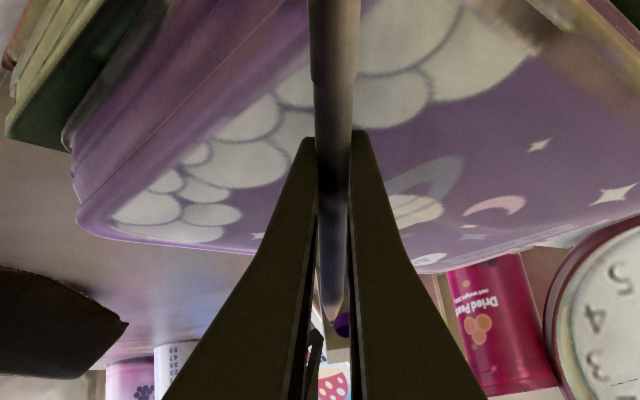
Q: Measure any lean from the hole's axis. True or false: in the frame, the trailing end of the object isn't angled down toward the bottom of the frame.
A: True
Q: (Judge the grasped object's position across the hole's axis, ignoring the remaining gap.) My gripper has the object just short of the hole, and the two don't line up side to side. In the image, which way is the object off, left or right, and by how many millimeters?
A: Left, 5.3 mm
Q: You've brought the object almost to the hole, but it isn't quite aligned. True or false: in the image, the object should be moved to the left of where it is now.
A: False
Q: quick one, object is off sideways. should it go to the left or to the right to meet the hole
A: to the right
